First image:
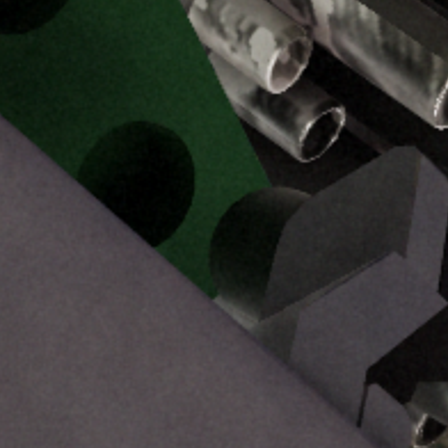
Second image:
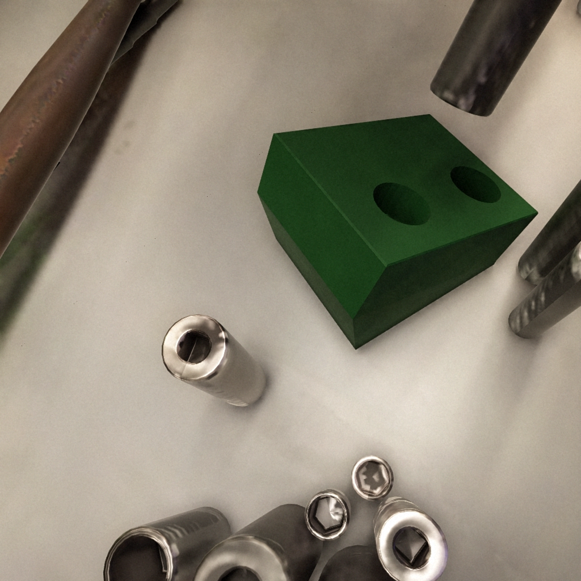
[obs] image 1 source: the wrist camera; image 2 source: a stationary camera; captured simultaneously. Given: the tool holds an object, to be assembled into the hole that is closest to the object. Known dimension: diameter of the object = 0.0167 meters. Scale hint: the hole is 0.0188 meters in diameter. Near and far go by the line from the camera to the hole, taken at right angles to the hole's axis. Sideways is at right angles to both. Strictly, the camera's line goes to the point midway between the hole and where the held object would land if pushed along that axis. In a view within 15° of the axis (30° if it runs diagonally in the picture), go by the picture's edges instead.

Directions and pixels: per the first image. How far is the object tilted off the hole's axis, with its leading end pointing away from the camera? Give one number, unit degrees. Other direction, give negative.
11
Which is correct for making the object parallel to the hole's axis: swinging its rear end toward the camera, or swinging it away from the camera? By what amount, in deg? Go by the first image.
Away, 11°
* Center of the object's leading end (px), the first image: (268, 251)
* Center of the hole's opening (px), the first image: (136, 188)
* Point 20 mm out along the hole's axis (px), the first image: (214, 222)
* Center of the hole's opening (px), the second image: (402, 203)
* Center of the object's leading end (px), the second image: (458, 102)
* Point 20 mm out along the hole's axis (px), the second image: (434, 147)
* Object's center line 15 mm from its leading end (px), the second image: (494, 39)
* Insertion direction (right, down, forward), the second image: [-0.27, 0.61, 0.74]
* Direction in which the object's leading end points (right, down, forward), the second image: [-0.33, 0.72, 0.60]
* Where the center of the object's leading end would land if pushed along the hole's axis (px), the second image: (400, 202)
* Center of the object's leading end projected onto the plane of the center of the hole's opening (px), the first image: (134, 191)
